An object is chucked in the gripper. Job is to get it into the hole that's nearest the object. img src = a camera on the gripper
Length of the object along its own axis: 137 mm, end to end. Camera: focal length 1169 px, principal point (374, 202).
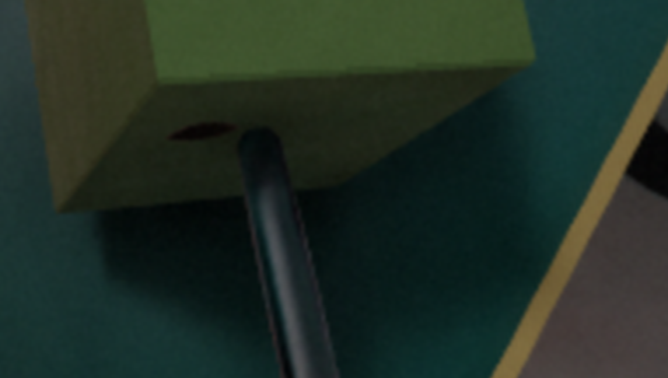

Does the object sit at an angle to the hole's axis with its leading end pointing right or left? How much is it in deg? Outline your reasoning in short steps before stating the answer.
Leading end at (256, 132)
20 mm back along its center line: (292, 293)
If it were straight, that would be at (285, 296)
The difference has a component of 6.7 px right
At about 8.64 px/mm, that's 6.7 / 8.64 = 0.8 mm
Its tail end leans asin(0.8 / 20) = 2° that way, so its leading end points left
So: 2 degrees left
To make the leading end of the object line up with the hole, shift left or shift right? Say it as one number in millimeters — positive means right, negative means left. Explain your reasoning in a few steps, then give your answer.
Leading end at (256, 132), hole at (202, 132)
Gap along the axis ≈ 0.6 mm
Pushed straight in, it lands at (255, 127)
Its miss has a component of 53.6 px right
Scale that way ≈ 8.49 px/mm
Offset = 53.6 / 8.49 = 6.3 mm
So: -6.3
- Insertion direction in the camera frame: [-0.19, -0.97, 0.16]
